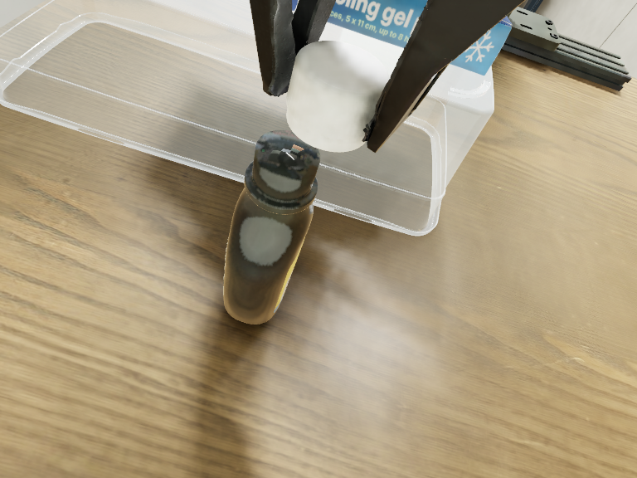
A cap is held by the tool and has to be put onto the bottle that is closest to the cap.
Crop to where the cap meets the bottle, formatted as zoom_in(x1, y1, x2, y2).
zoom_in(200, 40, 400, 240)
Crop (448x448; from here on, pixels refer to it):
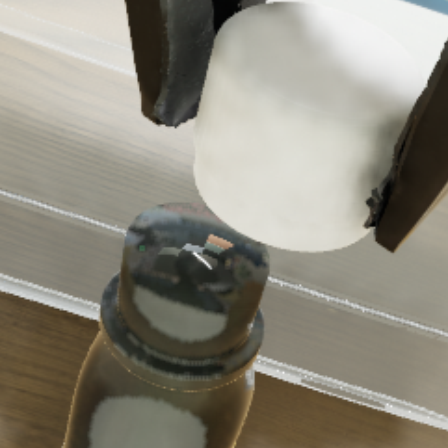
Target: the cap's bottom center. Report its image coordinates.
(287, 186)
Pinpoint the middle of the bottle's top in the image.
(198, 251)
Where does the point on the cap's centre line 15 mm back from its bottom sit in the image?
(312, 98)
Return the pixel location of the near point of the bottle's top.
(182, 303)
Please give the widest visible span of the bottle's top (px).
148 px
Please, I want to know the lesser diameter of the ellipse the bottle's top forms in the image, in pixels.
100 px
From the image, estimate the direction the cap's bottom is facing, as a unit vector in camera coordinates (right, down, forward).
[-0.21, 0.57, 0.79]
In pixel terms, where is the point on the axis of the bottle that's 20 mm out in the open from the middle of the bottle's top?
(221, 150)
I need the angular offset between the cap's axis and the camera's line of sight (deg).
54 degrees
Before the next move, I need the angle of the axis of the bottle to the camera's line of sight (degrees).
48 degrees
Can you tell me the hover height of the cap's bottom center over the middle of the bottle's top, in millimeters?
16 mm
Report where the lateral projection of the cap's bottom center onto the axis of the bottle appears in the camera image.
(216, 173)
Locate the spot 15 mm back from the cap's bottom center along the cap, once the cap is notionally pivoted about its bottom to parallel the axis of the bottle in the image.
(315, 100)
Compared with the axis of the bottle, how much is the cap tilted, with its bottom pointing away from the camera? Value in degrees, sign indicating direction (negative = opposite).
-1
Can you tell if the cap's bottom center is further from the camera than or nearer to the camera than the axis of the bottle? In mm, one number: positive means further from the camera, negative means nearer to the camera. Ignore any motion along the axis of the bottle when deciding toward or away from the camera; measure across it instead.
+2
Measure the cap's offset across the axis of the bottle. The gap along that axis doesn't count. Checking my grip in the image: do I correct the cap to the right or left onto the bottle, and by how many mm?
Left, 11 mm
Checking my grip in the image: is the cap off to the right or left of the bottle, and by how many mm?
Right, 11 mm
